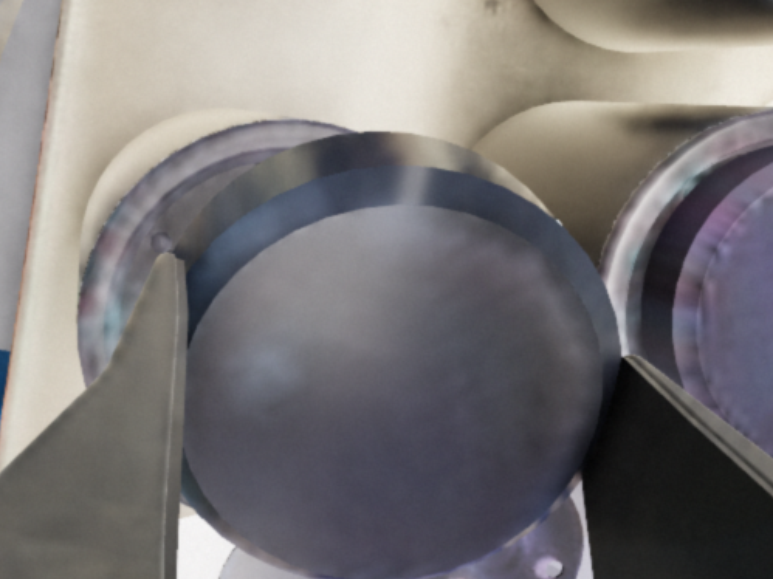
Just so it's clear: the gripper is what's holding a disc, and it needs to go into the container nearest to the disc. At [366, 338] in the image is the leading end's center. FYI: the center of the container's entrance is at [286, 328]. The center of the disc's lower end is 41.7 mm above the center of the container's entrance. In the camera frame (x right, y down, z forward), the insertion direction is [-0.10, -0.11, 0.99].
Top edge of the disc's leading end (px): [379, 130]
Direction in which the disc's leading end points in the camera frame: [-0.02, -0.34, 0.94]
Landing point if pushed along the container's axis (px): [306, 283]
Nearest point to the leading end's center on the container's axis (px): [341, 394]
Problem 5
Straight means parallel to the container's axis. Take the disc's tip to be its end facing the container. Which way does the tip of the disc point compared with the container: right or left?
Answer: Right
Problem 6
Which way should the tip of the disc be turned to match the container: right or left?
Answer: Left
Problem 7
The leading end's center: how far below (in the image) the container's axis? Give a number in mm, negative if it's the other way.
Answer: -7.8
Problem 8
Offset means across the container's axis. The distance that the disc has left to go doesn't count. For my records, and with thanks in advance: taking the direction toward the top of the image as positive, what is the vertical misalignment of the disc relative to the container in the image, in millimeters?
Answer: +7.8 mm
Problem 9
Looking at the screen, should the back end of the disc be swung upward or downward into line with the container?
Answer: upward
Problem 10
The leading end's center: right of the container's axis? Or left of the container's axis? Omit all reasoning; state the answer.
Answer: Right
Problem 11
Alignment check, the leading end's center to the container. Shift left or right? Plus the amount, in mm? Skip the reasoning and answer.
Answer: Left, 3.4 mm
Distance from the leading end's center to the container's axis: 8.5 mm
